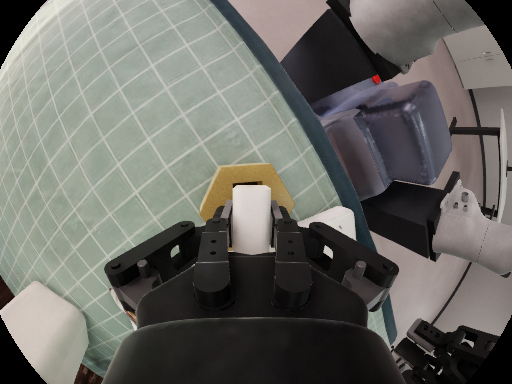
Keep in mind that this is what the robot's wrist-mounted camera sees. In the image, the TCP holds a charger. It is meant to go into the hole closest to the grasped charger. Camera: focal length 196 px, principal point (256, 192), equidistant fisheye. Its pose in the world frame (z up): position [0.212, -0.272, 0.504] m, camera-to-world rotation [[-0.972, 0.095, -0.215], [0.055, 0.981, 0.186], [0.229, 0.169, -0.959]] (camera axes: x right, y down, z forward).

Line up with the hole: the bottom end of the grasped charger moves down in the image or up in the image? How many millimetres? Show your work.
Leading end at (251, 212), hole at (249, 209)
Gap along the axis ≈ 9.6 mm
Pushed straight in, it lands at (249, 209)
Its miss has a component of 0.3 px down in the image
Scale that way ≈ 1.01 px/mm
Offset = 0.3 / 1.01 = 0.3 mm
Answer: 0.3 mm up

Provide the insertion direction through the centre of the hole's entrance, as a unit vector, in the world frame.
[0.00, 0.00, -1.00]

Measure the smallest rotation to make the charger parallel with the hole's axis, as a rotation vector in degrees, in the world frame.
[-6, -12, 0]

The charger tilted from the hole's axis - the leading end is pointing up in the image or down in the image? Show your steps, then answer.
Leading end at (251, 212)
50 mm back along its center line: (251, 226)
If it were straight, that would be at (267, 231)
The difference has a component of 5.9 px up in the image
At about 1.4 px/mm, that's 5.9 / 1.4 = 4.2 mm
Its back end leans asin(4.2 / 50) = 5° that way, so its leading end points down in the image
Answer: Down

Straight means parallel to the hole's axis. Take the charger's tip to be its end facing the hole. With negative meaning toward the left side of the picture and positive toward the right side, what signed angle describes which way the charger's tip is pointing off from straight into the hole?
+12°

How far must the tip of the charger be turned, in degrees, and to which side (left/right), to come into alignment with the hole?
12 degrees, left

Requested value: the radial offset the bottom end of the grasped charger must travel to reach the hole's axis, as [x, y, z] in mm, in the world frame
[0.0, -0.3, 0.0]

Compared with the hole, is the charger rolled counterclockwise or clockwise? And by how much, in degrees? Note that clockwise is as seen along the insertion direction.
4 degrees clockwise

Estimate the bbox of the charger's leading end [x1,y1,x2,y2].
[239, 184, 264, 237]

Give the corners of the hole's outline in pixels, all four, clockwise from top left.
(232, 183), (262, 180), (264, 232), (236, 236)

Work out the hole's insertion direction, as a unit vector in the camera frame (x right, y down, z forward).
[-0.23, -0.17, 0.96]

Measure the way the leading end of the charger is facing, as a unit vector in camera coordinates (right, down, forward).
[-0.02, -0.09, 1.00]

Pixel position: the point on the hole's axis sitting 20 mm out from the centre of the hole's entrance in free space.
(254, 215)
